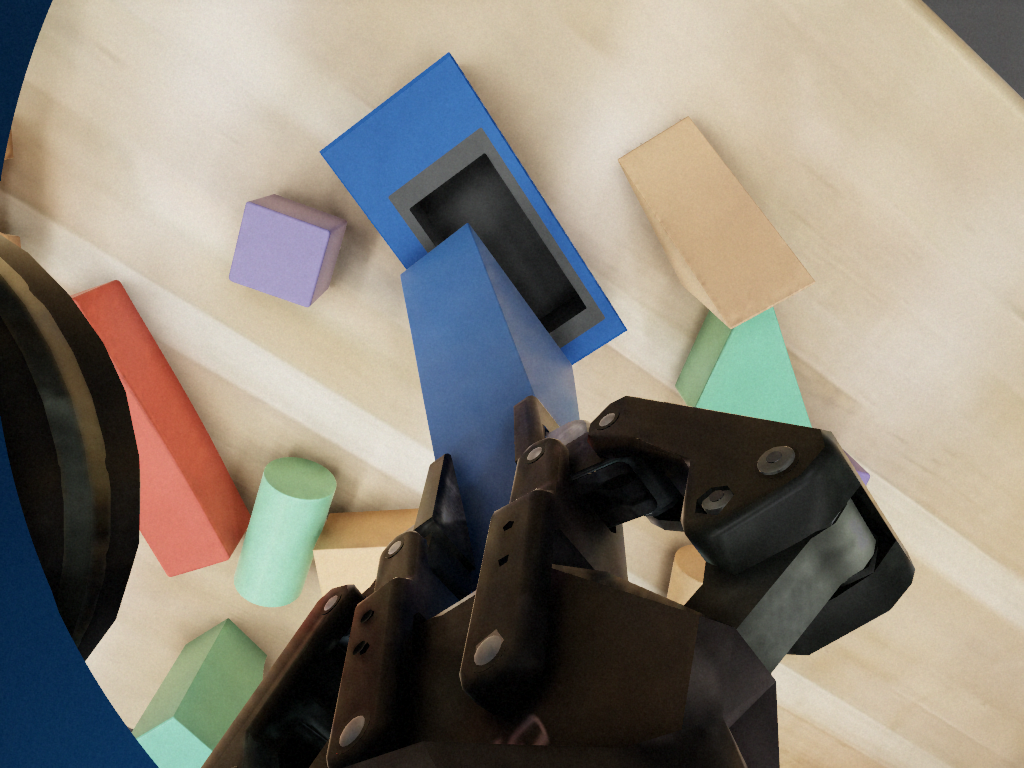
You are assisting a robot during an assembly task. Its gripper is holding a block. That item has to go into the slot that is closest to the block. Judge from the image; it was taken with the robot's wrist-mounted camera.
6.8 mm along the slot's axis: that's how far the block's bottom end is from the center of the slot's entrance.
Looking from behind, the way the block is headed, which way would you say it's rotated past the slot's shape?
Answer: Counterclockwise.
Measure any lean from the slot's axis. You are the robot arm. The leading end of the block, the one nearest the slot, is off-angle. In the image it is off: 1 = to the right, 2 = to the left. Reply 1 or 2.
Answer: 1
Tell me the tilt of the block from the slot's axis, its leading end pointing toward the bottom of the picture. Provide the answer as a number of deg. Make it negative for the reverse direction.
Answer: 2
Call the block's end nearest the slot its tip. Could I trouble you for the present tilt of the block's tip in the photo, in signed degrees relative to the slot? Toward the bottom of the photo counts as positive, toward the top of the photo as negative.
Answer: +2°
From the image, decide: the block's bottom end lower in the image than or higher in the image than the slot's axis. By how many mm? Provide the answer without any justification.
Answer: 24.6 mm lower
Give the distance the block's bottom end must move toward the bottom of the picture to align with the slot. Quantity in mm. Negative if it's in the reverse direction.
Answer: -24.6
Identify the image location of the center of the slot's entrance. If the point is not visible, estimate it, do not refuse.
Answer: [500, 260]
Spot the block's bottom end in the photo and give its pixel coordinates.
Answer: [487, 320]
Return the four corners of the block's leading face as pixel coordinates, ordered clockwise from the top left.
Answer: [399, 274], [468, 222], [573, 366], [505, 411]
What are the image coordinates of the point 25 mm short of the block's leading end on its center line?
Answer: [483, 335]
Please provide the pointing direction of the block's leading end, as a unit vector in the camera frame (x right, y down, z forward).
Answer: [0.03, -0.32, 0.95]
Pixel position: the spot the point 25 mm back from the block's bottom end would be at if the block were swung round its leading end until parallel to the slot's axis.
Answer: [486, 338]
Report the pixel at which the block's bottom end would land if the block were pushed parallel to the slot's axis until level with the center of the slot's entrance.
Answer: [488, 316]
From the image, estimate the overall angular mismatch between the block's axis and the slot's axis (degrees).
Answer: 3
